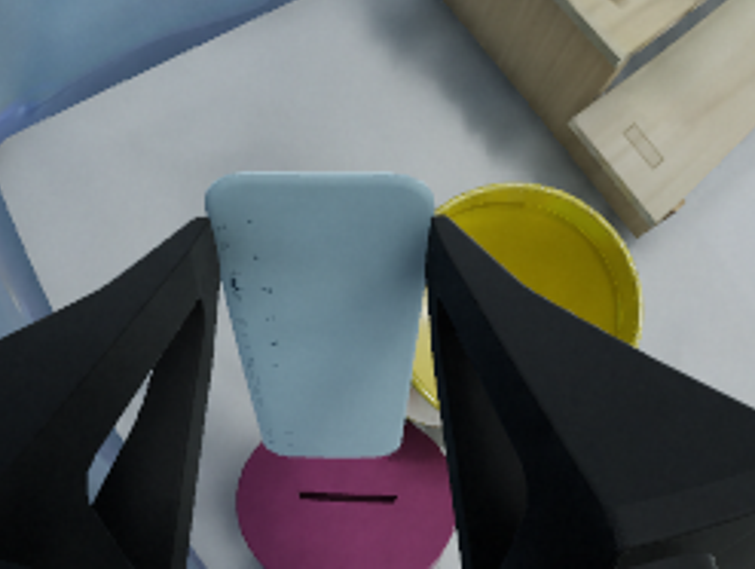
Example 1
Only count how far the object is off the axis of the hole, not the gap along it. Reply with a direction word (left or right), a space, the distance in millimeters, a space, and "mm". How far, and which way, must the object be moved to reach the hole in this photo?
right 3.4 mm
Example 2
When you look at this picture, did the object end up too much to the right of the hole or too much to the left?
left
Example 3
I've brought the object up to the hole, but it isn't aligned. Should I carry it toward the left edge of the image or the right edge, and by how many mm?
The right edge, 3.4 mm
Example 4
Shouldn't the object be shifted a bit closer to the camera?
No
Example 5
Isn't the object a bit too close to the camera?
Yes
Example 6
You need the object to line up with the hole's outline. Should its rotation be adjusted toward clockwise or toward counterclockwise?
It should be adjusted toward clockwise.
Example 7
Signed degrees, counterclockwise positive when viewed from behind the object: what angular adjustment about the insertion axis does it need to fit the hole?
-4
